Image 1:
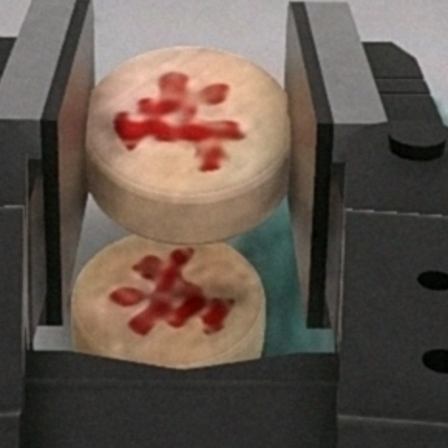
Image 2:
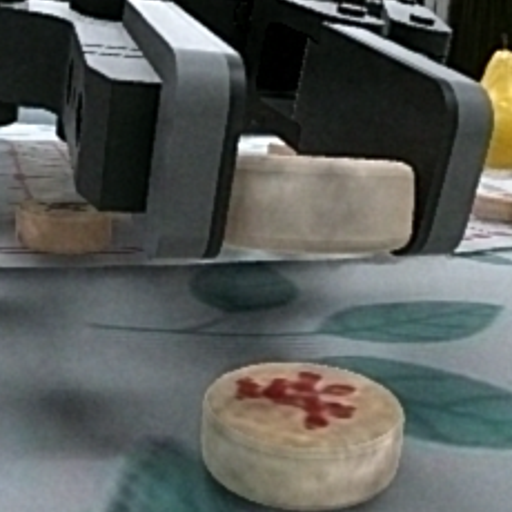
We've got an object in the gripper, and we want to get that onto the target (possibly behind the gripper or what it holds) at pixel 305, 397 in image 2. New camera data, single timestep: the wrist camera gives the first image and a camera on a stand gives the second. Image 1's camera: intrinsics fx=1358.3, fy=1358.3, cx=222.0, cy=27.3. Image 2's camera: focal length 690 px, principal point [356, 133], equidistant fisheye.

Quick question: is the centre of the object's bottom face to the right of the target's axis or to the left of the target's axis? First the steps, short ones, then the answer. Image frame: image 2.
Lower end at [301, 242], target at [305, 397]
Gap along the axis ≈ 20.0 mm
Pushed straight on, it lands at [288, 399]
Its miss has a component of 16.8 px left
Scale that way ≈ 8.22 px/mm
Offset = 16.8 / 8.22 = 2.0 mm
Answer: Left
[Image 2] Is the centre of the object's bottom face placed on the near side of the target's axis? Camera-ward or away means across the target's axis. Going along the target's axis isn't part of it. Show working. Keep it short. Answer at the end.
Image 2: lower end at [301, 242], target at [305, 397]
Image 1: lower end at [188, 170], target at [168, 291]
Let g be the gap along the axis, d the offset away from image 2's camera, and s the offset to the right in image 2
s ≈ -2.0 mm
In image 2 it looks 17.5 mm out along the axis: 0.9 g + 0.43 d + 0.01 s = 17.5
In image 1 it looks 14.1 mm out along the axis: 0.71 g - 0.63 d + 0.32 s = 14.1
Solving: g = 19.9 mm, d = -0.9 mm
Answer: Yes
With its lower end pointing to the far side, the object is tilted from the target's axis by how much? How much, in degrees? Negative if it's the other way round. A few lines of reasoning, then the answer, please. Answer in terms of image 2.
If it were straight, the object would be seen about 77° from end-on
It's seen about 84° from end-on
Its top leans 84 - 77 = 7° to the far side, so its lower end points to the near side
Answer: -7
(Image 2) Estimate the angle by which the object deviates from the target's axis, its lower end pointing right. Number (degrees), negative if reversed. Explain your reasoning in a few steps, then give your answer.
Lower end at [301, 242]
10 mm back along its center line: [305, 154]
If it were straight, that would be at [309, 155]
The difference has a component of 4.4 px left
At about 8.85 px/mm, that's 4.4 / 8.85 = 0.5 mm
Its top leans asin(0.5 / 10) = 3° that way, so its lower end points right
Answer: 3
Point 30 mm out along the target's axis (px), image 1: [169, 102]
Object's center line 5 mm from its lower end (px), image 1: [188, 140]
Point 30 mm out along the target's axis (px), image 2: [327, 155]
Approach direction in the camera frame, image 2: [-0.10, 0.99, 0.06]
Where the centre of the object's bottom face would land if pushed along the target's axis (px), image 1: [186, 291]
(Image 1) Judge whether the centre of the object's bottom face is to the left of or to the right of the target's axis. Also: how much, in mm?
Right, 2.3 mm
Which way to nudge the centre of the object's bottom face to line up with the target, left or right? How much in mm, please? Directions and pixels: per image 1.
Left, 2.3 mm
